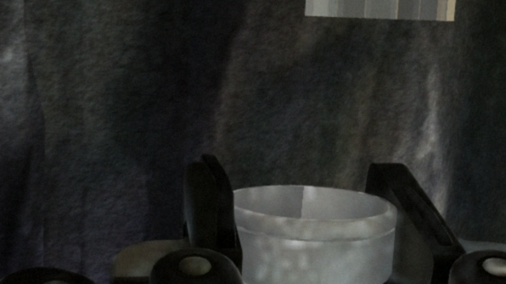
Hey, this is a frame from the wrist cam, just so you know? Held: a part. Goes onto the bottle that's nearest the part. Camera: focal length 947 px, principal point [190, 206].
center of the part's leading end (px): [308, 201]
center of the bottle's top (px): [379, 18]
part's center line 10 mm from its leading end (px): [304, 260]
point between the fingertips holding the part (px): [290, 211]
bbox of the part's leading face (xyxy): [221, 184, 397, 221]
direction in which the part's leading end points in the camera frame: [0.03, -0.98, -0.21]
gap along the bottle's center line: 30 mm
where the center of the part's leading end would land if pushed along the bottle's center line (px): [319, 16]
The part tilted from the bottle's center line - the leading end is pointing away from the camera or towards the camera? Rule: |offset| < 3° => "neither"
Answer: neither
